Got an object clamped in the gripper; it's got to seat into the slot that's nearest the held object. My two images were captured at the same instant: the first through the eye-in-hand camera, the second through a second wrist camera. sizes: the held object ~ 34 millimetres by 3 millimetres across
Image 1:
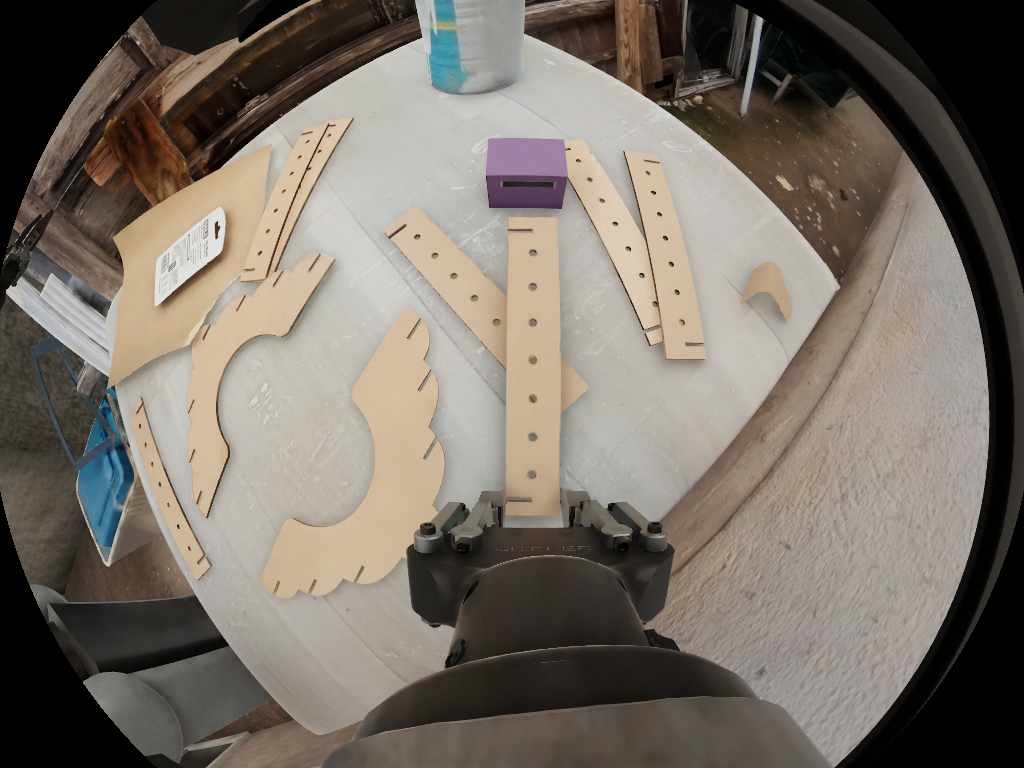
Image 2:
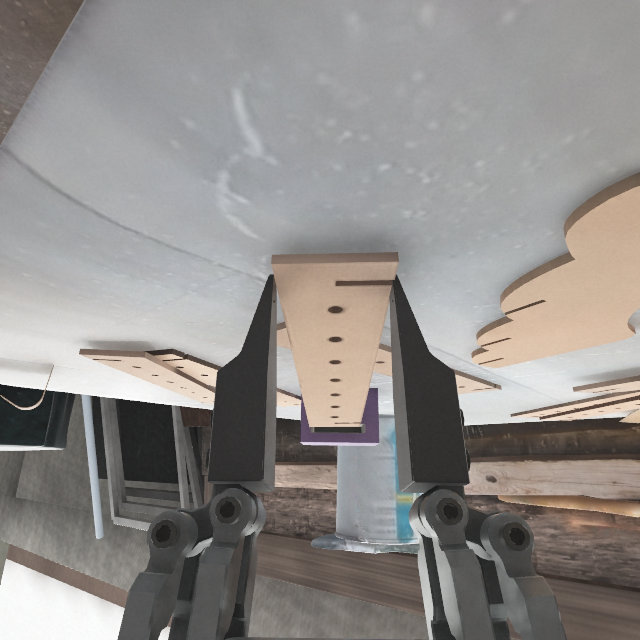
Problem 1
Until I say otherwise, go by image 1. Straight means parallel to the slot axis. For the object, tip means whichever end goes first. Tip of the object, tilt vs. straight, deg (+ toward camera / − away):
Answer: 7.3°
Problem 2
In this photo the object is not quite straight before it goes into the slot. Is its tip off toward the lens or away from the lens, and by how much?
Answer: Toward the lens, 7.3°
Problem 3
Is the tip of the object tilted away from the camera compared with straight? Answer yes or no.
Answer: no
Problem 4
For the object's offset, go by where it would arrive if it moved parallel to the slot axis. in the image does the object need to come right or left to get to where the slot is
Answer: left
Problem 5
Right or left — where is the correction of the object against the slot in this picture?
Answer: Left
